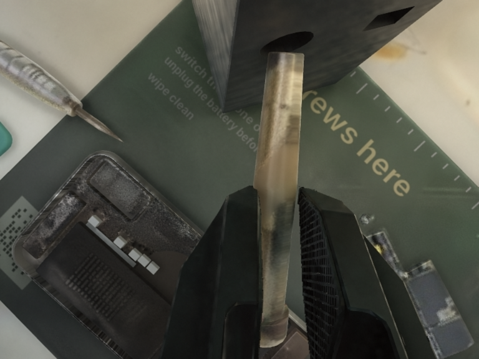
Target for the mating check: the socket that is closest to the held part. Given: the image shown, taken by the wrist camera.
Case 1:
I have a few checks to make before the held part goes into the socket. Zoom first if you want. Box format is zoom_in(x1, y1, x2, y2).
zoom_in(180, 0, 390, 210)
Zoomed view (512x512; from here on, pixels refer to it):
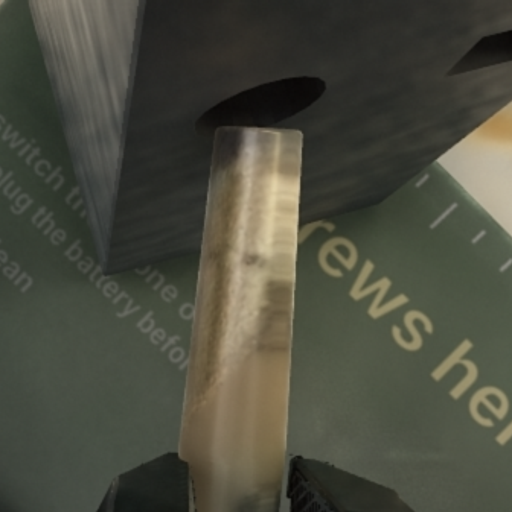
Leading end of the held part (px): (259, 128)
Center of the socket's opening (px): (259, 108)
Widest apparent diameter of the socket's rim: 139 px
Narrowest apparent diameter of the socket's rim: 41 px
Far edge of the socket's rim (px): (264, 127)
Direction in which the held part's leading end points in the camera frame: [0.05, -0.95, -0.32]
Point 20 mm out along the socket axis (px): (308, 294)
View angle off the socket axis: 73°
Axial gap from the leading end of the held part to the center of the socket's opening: 2.0 mm
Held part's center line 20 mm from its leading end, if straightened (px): (308, 313)
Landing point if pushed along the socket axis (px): (254, 110)
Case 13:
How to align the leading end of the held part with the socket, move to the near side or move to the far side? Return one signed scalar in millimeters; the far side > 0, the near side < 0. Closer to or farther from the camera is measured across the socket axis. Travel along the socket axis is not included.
0.2
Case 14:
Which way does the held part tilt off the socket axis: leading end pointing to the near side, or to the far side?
Near side
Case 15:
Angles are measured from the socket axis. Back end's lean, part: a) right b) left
b
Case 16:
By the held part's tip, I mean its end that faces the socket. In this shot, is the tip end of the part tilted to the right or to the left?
It's tilted to the right.
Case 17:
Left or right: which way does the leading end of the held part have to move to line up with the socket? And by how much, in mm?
0.5 mm right
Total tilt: 25°
